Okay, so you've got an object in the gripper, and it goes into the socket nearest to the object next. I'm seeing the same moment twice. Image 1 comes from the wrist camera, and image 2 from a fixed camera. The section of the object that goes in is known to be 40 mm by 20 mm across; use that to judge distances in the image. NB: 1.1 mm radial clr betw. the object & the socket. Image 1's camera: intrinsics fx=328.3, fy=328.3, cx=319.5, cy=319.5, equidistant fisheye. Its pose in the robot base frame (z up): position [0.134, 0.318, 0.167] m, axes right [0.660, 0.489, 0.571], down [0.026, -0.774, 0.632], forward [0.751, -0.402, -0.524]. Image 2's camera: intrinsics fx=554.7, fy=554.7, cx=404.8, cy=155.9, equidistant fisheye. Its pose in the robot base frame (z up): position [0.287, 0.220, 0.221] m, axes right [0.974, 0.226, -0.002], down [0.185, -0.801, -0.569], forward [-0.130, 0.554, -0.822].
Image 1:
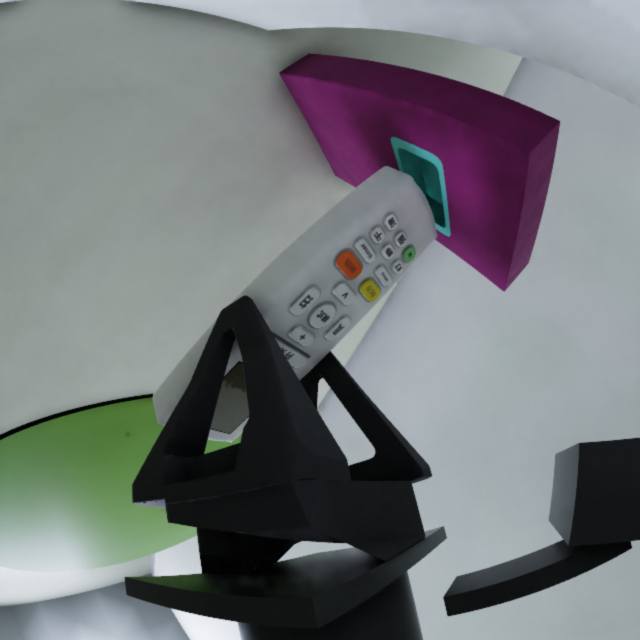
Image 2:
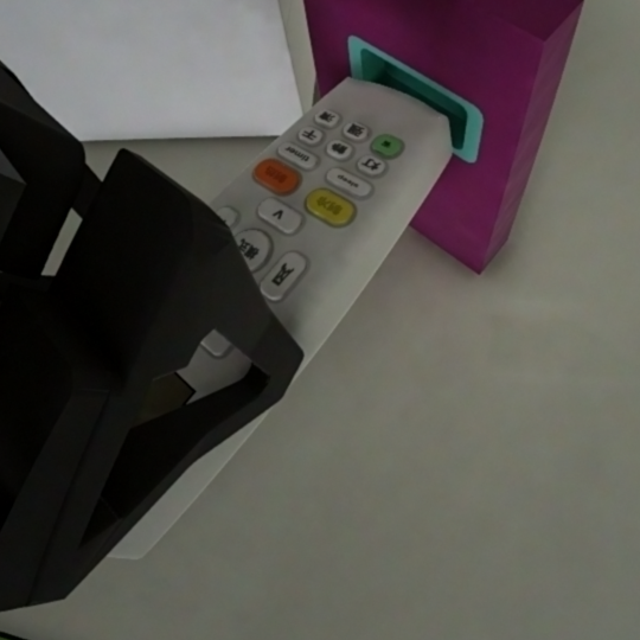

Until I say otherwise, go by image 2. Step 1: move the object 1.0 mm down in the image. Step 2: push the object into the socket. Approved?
Not yet. That move goes the wrong way. Swing the object's tail end 4° up in the image, pivoting on its leading end. Turn it 9° clockwise, as seen from its tail end. Shift the object 1.0 mm up in the image. Then slide it straight in.
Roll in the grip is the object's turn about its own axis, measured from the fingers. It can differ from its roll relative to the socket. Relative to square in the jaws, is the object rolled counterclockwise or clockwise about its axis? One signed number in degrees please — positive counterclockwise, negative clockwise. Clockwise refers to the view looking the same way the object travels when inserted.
-1
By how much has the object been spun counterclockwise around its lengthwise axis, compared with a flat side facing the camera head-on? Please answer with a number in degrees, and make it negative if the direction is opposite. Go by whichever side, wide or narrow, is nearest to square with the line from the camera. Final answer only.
35
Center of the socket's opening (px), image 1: (423, 189)
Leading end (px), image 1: (416, 198)
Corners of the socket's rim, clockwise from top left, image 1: (396, 145), (437, 165), (446, 230), (413, 208)
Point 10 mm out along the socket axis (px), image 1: (408, 203)
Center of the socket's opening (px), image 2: (411, 98)
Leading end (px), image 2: (403, 110)
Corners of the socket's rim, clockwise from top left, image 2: (359, 45), (468, 109), (462, 153), (363, 90)
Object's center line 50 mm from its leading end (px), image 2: (299, 228)
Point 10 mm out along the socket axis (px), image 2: (390, 118)
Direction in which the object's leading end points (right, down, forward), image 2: [0.58, -0.68, 0.45]
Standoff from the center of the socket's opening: 5.0 mm
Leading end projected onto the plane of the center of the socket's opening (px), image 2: (414, 100)
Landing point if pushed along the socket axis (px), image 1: (424, 191)
